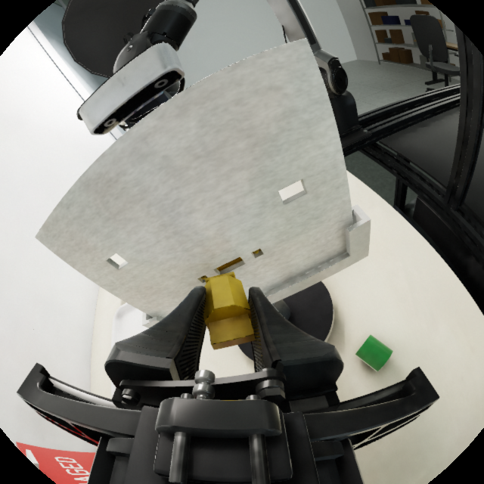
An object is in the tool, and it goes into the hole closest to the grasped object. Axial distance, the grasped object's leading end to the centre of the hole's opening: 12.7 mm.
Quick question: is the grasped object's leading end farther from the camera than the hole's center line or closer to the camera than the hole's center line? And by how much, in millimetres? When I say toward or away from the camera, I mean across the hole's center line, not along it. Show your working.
Leading end at [220, 277], hole at [229, 267]
Gap along the axis ≈ 12.7 mm
Pushed straight in, it lands at [218, 263]
Its miss has a component of 5.0 px closer to the camera
Scale that way ≈ 0.89 px/mm
Offset = 5.0 / 0.89 = 5.6 mm
Answer: closer, 5.6 mm
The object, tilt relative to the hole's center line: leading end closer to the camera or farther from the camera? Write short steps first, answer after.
If it were straight, the object would be seen about 53° from end-on
It's seen about 39° from end-on
Its back end leans 53 - 39 = 14° closer to the camera, so its leading end points farther from the camera
Answer: farther
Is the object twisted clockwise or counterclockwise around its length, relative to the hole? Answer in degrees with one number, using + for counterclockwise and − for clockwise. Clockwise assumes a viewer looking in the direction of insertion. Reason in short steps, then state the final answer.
Across its leading end, its midline runs from [206, 281] to [234, 274]
Matched to the hole, that would run from [208, 284] to [232, 270]
So it's rolled about 21° clockwise
Answer: -21
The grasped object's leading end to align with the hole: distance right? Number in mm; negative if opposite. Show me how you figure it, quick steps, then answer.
Leading end at [220, 277], hole at [229, 267]
Gap along the axis ≈ 12.7 mm
Pushed straight in, it lands at [218, 263]
Its miss has a component of 10.8 px left
Scale that way ≈ 1.38 px/mm
Offset = 10.8 / 1.38 = 7.8 mm
Answer: +7.8
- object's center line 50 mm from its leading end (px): [232, 338]
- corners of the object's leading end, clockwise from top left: [204, 277], [233, 270], [235, 278], [207, 285]
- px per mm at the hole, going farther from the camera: 0.9
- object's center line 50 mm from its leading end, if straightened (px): [232, 348]
